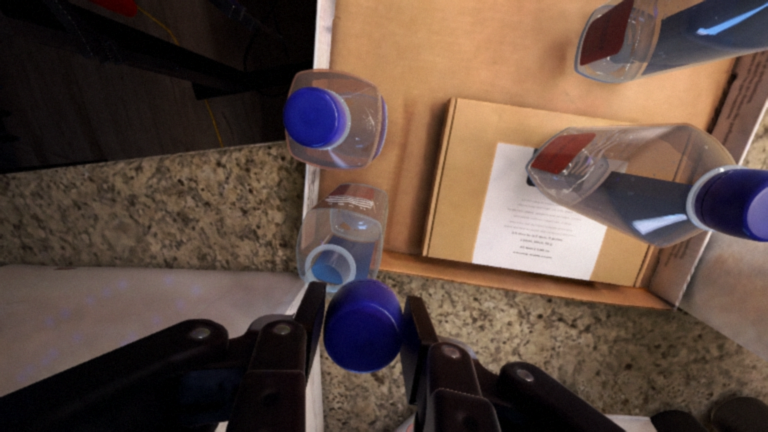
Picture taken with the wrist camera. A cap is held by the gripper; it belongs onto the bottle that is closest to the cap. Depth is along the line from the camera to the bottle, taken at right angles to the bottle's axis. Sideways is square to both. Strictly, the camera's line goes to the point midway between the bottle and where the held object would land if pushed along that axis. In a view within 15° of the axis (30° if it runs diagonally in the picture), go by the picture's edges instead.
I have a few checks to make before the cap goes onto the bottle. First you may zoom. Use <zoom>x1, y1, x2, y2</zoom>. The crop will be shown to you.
<zoom>280, 170, 480, 370</zoom>
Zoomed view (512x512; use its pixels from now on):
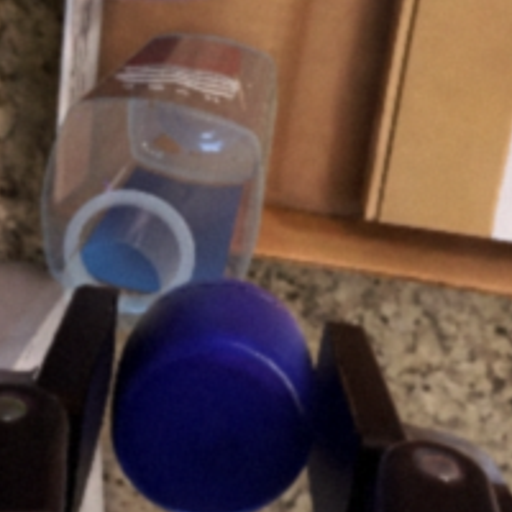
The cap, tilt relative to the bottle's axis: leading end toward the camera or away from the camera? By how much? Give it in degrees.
5.5° away
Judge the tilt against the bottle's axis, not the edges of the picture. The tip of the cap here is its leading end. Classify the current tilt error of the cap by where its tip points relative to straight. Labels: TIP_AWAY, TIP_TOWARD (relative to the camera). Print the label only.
TIP_AWAY
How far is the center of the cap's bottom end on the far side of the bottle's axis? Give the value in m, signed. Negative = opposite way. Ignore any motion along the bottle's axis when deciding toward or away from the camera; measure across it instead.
-0.0203
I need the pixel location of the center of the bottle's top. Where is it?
(111,287)
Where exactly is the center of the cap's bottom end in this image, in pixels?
(217,359)
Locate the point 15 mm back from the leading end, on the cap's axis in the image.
(214,408)
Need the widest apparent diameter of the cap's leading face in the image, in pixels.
180
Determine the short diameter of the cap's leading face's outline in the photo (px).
166
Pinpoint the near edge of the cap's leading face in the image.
(247,279)
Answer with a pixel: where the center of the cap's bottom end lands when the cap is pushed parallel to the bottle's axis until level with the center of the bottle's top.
(239,245)
